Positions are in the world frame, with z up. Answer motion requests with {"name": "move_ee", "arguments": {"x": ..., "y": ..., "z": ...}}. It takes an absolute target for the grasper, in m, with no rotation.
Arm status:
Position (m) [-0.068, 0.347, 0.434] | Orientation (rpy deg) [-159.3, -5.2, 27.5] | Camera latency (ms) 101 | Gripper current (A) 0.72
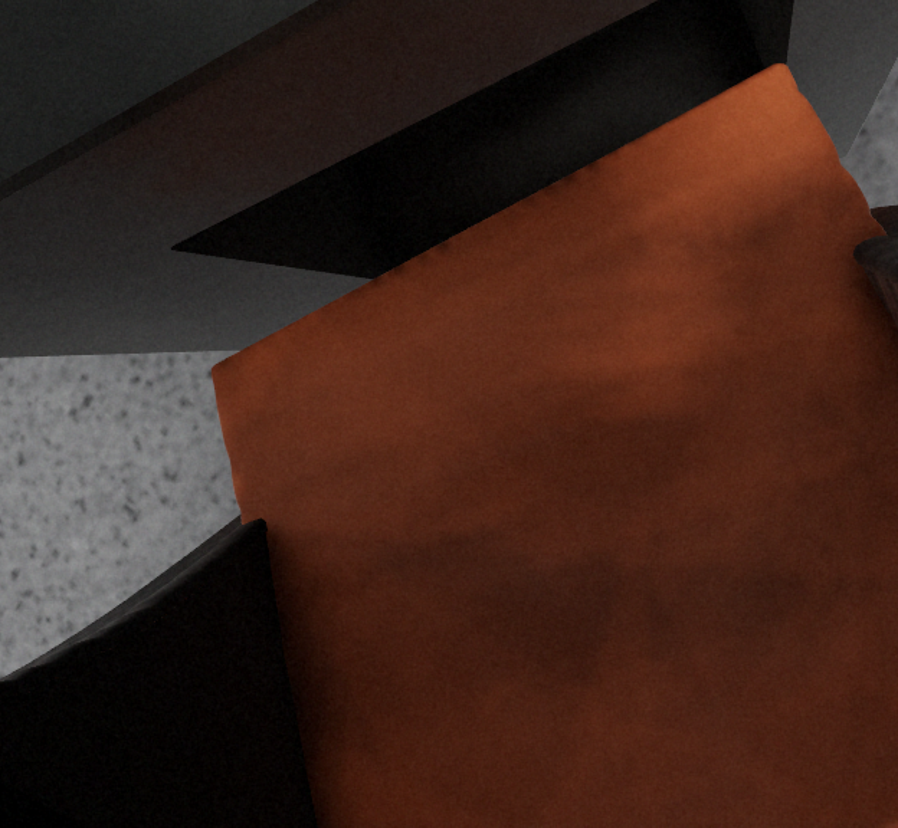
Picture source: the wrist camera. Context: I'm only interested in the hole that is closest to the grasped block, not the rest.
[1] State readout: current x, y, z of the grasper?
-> [-0.068, 0.347, 0.434]
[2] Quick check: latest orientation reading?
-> [-159.3, -5.2, 27.5]
